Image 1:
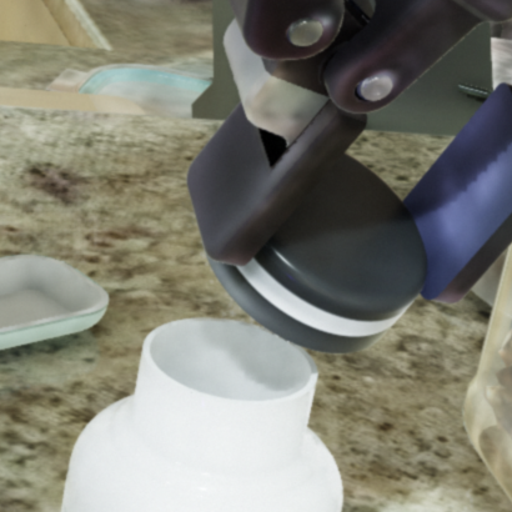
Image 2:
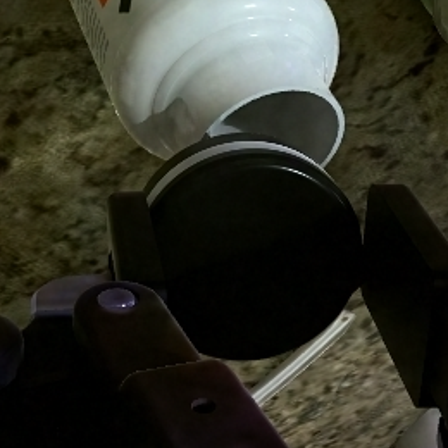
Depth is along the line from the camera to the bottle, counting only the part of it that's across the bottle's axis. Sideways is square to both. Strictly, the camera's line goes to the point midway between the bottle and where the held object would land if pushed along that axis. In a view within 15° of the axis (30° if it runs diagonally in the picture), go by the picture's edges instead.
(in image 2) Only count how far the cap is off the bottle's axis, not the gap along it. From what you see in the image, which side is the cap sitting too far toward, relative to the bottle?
The left
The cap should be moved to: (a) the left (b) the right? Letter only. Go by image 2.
b
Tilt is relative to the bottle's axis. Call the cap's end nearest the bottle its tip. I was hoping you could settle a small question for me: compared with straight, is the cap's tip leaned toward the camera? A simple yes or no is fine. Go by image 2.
No
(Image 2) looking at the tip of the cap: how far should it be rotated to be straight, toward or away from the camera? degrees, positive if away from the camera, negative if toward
-27°
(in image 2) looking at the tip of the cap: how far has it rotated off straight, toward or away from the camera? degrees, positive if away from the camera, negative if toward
+27°
